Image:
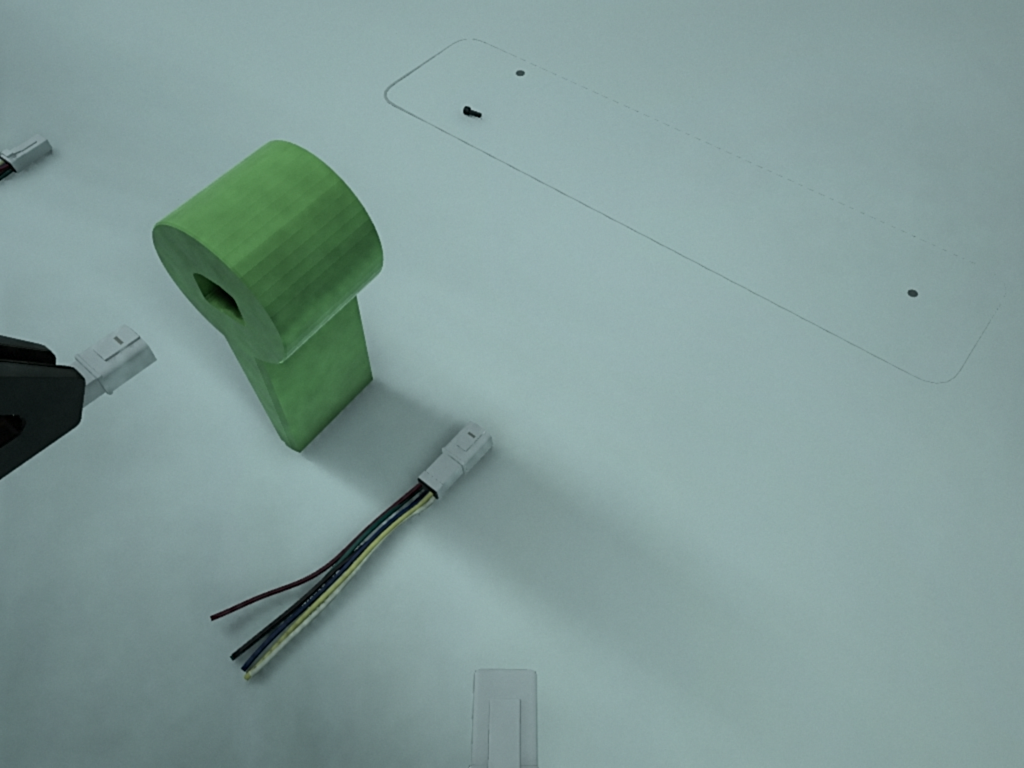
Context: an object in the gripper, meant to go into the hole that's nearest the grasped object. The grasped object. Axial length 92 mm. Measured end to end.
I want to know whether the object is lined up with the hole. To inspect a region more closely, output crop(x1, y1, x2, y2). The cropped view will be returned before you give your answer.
crop(70, 200, 320, 450)
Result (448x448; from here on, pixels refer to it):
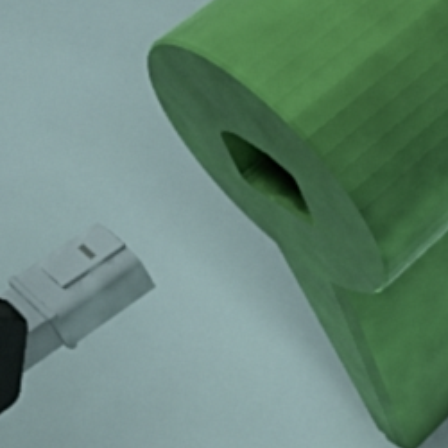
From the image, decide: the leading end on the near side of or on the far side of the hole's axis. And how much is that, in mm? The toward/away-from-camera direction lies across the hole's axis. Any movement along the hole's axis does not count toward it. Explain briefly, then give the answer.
Leading end at (127, 252), hole at (266, 175)
Gap along the axis ≈ 20.1 mm
Pushed straight in, it lands at (235, 164)
Its miss has a component of 14.6 px to the far side
Scale that way ≈ 2.01 px/mm
Offset = 14.6 / 2.01 = 7.3 mm
So: Far side, 7.3 mm
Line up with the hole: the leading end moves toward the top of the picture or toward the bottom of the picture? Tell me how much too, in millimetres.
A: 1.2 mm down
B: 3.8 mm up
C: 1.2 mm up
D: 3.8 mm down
D
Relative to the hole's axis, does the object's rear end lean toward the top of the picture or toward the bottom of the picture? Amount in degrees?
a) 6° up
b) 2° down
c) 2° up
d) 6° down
a
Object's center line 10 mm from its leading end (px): (63, 293)
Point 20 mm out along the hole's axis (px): (156, 265)
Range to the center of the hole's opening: 21.9 cm
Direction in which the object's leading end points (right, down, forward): [0.68, -0.60, 0.42]
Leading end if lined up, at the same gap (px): (156, 265)
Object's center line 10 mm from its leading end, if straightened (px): (69, 298)
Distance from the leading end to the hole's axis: 8.2 mm
